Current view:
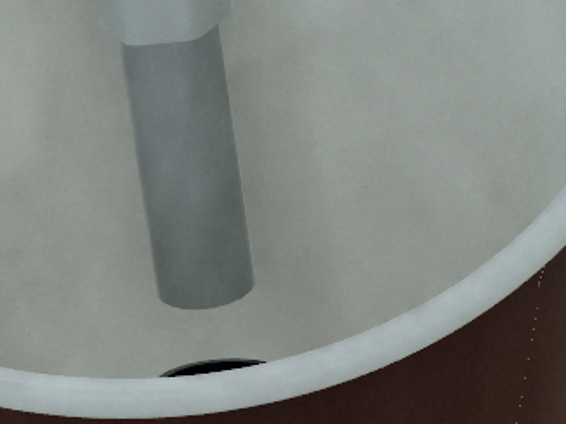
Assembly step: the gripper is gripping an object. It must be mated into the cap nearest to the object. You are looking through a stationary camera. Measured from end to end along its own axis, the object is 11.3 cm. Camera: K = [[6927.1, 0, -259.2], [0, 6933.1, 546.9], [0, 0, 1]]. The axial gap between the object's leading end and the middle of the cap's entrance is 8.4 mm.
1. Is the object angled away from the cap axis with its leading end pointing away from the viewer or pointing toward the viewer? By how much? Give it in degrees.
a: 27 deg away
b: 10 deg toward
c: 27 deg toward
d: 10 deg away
d
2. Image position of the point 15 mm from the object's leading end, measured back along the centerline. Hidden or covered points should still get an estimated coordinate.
[184, 137]
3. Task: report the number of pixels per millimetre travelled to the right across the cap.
11.2
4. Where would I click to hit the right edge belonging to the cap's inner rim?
[277, 375]
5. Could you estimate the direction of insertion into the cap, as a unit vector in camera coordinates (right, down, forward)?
[0.10, 0.93, 0.34]
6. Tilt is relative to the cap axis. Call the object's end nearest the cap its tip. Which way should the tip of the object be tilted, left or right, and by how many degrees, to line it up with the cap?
Left, 3 degrees
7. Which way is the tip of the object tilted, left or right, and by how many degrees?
Right, 3 degrees
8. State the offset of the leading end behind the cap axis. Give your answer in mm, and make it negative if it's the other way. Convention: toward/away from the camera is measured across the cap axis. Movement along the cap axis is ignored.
2.0
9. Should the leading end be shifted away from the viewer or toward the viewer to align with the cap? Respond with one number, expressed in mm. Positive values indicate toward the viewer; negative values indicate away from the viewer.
2.0
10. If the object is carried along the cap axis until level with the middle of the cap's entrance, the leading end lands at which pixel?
[213, 373]
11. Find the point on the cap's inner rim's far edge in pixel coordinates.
[218, 361]
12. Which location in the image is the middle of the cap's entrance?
[219, 380]
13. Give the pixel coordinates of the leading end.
[206, 285]
